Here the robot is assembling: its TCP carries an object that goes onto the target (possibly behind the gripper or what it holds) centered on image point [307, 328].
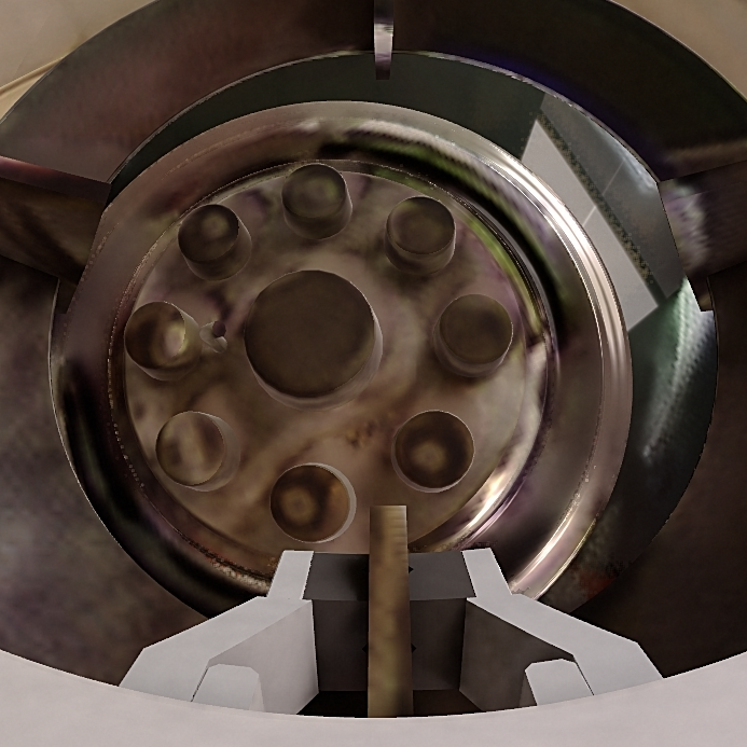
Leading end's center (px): (384, 312)
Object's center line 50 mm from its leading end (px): (385, 202)
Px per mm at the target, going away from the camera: 3.1
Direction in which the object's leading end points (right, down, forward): [0.00, 0.54, 0.84]
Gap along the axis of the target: 15.2 mm
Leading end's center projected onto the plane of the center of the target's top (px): (384, 329)

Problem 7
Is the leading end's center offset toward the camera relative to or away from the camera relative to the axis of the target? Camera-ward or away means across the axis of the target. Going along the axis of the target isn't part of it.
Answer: Toward

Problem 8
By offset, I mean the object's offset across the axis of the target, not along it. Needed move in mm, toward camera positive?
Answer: -5.9 mm

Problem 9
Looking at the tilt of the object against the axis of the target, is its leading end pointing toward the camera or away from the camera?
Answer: Toward

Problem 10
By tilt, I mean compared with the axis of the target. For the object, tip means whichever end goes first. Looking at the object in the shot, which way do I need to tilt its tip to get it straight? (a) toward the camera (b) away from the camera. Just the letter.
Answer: b

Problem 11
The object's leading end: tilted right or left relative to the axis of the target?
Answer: Left

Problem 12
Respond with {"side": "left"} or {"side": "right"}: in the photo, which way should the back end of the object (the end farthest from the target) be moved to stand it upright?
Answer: {"side": "left"}
